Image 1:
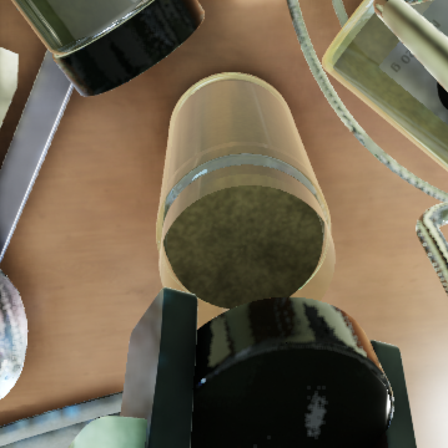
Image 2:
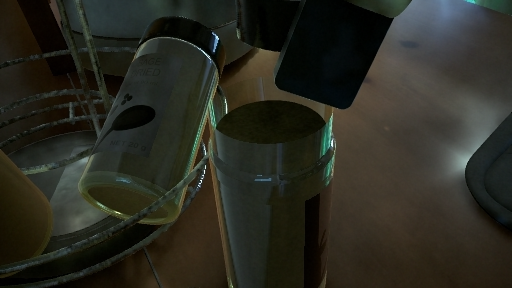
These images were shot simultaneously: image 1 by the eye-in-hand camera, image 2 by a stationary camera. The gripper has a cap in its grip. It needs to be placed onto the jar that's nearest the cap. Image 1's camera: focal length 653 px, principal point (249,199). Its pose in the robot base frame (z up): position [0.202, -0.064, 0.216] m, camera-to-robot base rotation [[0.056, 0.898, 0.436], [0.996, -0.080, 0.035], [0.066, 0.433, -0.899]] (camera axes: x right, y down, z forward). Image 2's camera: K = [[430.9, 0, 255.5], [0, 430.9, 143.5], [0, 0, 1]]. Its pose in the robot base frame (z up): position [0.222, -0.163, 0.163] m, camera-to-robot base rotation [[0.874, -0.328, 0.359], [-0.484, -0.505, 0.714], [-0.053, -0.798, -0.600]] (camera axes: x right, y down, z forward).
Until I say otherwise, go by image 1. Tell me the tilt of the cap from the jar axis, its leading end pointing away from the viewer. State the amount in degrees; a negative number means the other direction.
-5
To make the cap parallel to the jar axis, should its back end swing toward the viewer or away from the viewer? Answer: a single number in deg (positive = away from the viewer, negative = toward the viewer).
-5
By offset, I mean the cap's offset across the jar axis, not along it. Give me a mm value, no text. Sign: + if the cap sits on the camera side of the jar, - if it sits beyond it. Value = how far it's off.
-16.2
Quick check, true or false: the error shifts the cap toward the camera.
False
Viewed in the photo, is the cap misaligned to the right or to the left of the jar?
Right
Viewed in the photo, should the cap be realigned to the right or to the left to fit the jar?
Left
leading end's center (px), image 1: (270,379)
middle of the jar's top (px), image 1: (245,245)
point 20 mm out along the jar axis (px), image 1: (251,292)
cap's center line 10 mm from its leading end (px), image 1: (281,416)
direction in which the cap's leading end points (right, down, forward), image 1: [-0.18, -0.49, 0.85]
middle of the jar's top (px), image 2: (270,129)
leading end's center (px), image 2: (308,31)
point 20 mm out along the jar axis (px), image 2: (268,75)
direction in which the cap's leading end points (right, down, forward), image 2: [0.04, 0.87, 0.49]
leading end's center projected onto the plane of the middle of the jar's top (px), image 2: (306,111)
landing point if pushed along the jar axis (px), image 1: (259,300)
